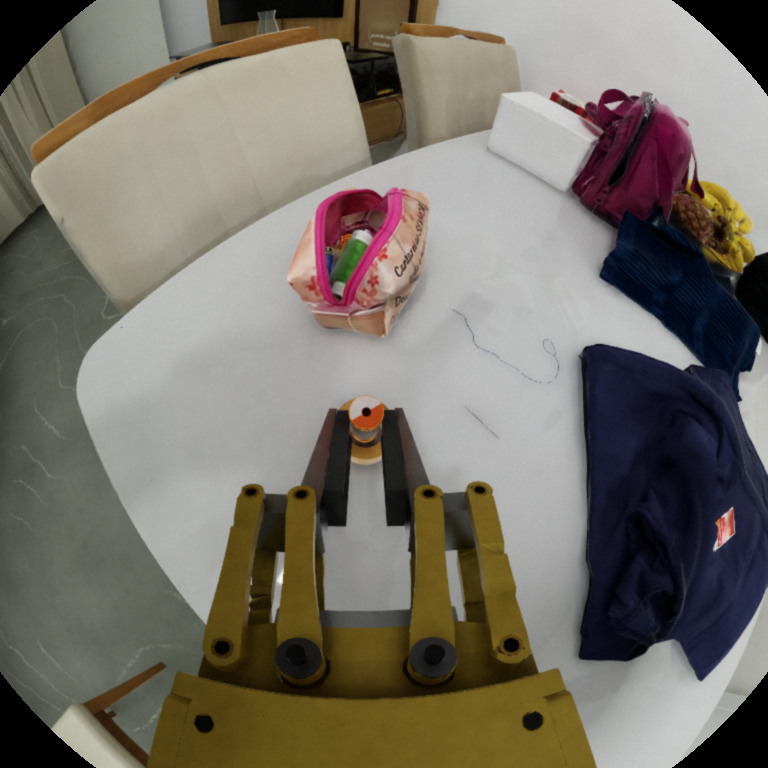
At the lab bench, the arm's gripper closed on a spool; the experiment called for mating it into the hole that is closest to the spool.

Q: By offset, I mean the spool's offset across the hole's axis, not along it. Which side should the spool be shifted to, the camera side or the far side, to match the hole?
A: The far side, 2.7 mm.

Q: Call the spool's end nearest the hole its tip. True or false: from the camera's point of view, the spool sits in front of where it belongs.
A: True

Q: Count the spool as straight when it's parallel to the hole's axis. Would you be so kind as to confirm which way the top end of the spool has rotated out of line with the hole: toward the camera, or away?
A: Toward

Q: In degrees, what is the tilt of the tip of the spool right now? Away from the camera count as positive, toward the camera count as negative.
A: +7.3°

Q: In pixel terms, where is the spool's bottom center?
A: (364, 429)

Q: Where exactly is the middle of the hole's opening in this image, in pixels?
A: (364, 427)

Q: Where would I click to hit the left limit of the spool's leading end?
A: (351, 427)

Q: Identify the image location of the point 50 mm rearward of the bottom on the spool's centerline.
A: (366, 415)

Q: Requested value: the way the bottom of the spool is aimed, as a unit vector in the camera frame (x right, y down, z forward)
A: [-0.07, 0.28, 0.96]

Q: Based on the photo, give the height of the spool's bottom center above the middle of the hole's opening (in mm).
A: 4.4 mm

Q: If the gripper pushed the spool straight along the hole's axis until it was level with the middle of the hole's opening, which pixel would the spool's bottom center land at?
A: (364, 431)
